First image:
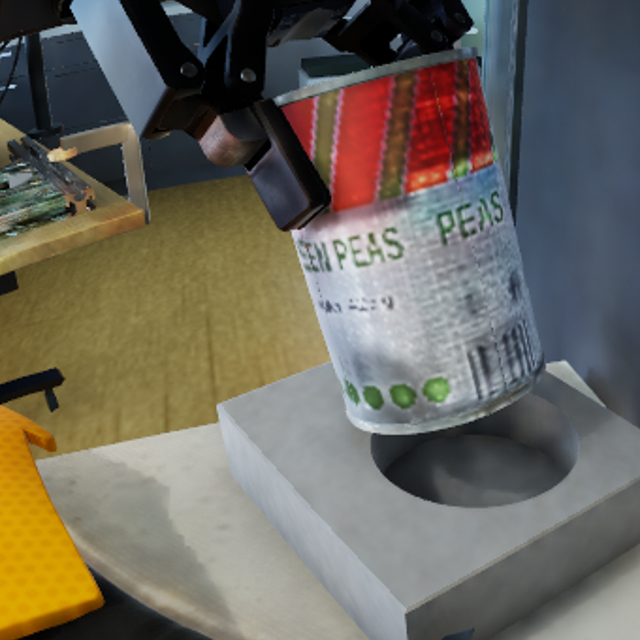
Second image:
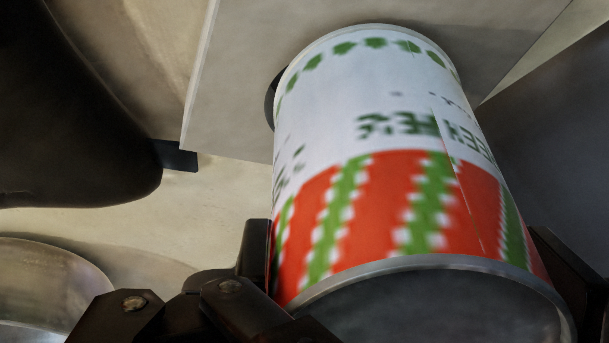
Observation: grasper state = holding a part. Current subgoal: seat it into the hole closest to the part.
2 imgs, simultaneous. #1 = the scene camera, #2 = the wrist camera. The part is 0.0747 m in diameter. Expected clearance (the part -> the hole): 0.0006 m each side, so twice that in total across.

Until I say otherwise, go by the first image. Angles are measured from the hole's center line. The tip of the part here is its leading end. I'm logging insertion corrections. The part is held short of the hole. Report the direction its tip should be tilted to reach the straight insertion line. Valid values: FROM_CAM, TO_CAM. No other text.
FROM_CAM
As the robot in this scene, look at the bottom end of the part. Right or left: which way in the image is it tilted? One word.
right
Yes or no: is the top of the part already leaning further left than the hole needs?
yes
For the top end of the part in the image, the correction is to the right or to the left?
right
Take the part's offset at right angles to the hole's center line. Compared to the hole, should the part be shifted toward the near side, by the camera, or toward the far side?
Toward the near side, 13 mm.
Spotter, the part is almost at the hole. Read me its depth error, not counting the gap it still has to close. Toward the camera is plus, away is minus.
-13 mm
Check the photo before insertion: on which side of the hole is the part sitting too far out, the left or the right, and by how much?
The left, 11 mm
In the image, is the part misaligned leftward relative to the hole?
Yes
